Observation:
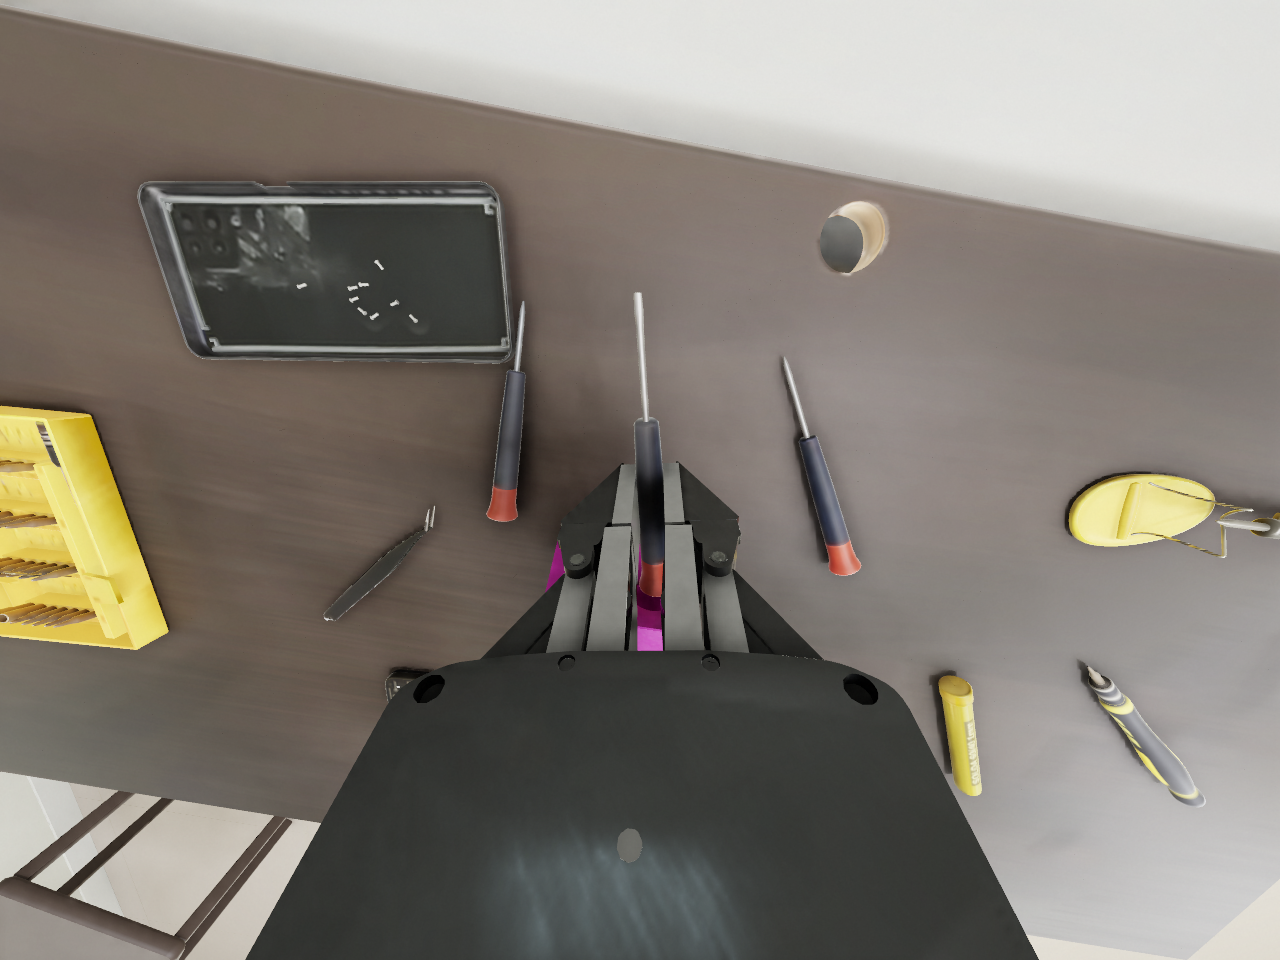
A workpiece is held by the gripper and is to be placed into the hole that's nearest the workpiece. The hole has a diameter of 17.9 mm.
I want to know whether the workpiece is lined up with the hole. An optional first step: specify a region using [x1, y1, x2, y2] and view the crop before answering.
[580, 450, 750, 620]
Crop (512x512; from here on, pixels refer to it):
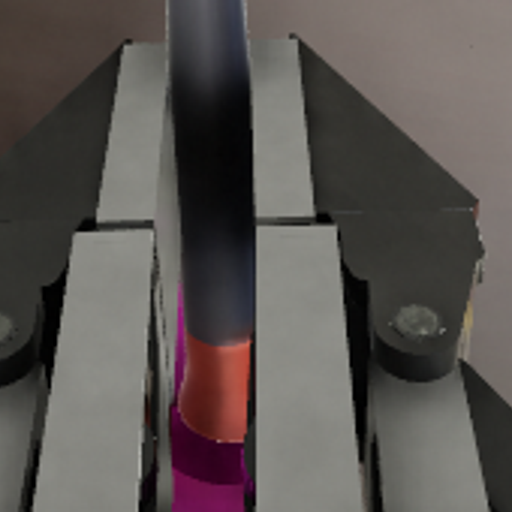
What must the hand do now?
Tilt the workpiece's back end 15° right and 16° to the far side, pivoting on its leading end. Move the workpiece 1.6 mm left and 7.2 mm to the near side. Then guide it straight in.
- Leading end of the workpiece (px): x=231, y=404
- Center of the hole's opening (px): x=207, y=444
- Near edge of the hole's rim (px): x=196, y=479
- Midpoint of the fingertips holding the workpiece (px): x=214, y=133
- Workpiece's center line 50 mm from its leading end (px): x=213, y=126
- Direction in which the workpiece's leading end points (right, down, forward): [0.07, 0.86, 0.50]
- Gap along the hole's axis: 3.2 mm
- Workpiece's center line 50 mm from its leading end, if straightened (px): x=327, y=104
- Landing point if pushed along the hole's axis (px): x=226, y=421
